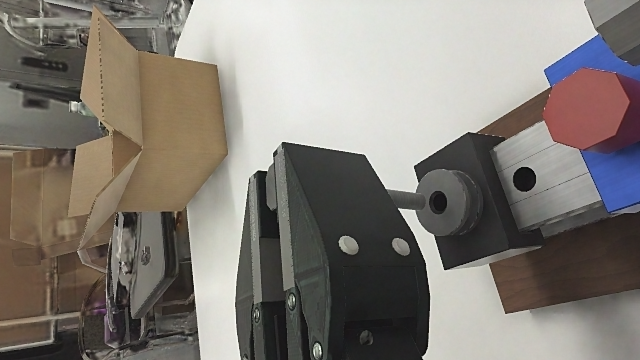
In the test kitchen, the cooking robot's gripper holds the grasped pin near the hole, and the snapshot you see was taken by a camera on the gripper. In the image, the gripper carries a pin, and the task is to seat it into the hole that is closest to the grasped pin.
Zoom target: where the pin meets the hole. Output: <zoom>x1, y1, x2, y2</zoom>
<zoom>360, 160, 460, 260</zoom>
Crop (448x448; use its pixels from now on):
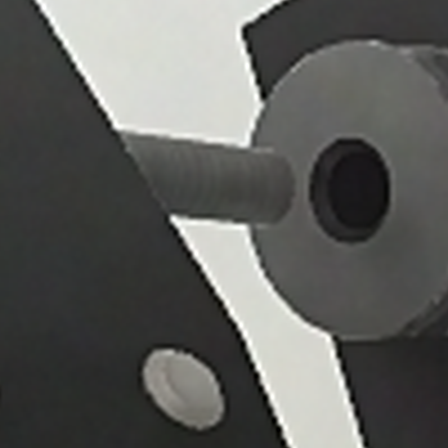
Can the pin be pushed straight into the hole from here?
Not yet. Swing the pin's back end 5° toward the bottom of the picture and 4° nearer to the camera, pivoting on its leading end. Then guide it straight in.
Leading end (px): (276, 189)
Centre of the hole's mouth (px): (349, 190)
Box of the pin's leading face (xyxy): [249, 151, 303, 228]
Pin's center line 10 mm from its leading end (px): (176, 177)
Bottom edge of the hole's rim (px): (349, 236)
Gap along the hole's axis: 0.0086 m
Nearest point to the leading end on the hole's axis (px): (273, 190)
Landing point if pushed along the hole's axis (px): (352, 189)
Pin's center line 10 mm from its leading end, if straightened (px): (181, 188)
